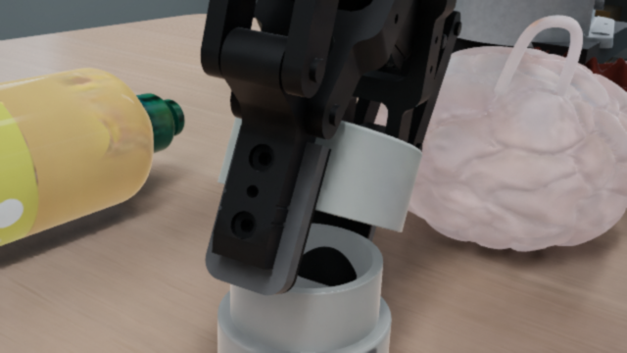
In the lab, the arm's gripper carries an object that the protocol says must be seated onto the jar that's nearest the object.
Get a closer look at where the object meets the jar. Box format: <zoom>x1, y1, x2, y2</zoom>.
<zoom>110, 53, 410, 353</zoom>
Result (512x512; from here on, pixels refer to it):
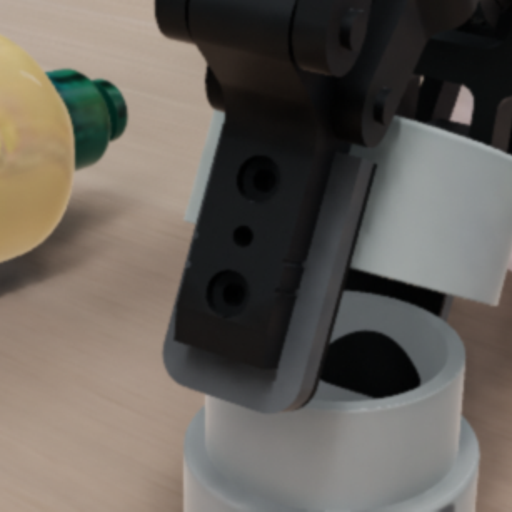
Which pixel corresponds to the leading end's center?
[340, 263]
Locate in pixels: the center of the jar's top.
[335, 343]
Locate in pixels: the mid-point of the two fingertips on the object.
[311, 373]
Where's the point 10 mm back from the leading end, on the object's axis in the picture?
[356, 205]
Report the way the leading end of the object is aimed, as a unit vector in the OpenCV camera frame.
[-0.26, 0.96, -0.03]
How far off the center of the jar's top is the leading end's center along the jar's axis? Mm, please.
14.7 mm
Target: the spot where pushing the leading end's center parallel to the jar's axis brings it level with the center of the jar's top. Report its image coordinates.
[337, 343]
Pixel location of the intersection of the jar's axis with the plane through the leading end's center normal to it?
[338, 263]
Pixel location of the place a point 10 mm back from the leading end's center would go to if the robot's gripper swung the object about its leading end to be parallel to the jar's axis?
[342, 206]
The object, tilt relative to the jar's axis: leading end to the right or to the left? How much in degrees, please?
Left, 13.0°
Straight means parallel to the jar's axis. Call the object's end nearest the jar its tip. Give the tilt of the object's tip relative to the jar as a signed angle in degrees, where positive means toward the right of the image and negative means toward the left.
-13.0°
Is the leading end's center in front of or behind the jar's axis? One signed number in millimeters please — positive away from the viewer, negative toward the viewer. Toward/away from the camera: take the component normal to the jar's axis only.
+0.2
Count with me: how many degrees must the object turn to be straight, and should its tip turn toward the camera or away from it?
22.9 degrees, away from the camera.
